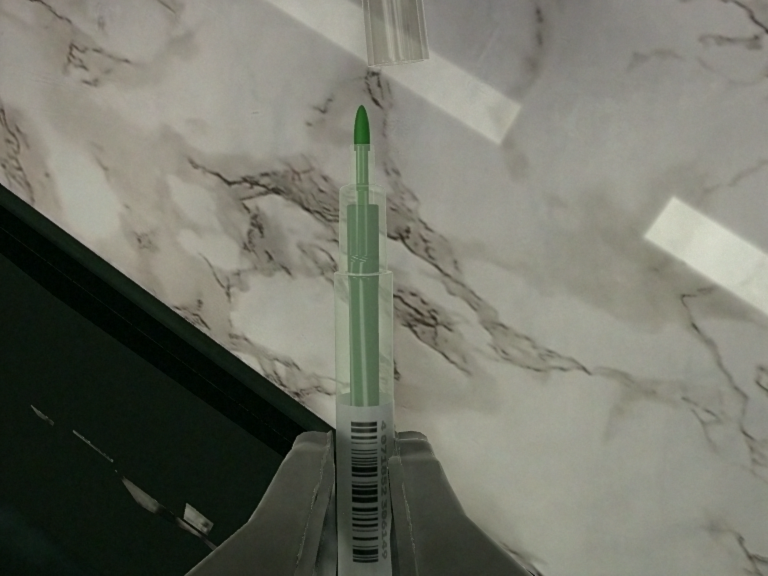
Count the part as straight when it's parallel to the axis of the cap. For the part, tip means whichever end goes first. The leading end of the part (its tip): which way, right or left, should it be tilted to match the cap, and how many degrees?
Left, 6°

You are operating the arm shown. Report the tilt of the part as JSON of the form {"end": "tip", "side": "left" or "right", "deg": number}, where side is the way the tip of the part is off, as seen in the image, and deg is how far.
{"end": "tip", "side": "right", "deg": 6}

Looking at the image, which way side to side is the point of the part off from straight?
Right

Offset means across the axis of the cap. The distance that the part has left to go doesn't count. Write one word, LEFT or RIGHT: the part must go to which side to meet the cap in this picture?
RIGHT

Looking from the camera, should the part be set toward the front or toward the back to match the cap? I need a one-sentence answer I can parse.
It should be set toward the back.

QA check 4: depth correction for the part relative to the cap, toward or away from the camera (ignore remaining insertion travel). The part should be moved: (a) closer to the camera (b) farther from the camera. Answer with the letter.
b

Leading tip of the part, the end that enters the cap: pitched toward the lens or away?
Away
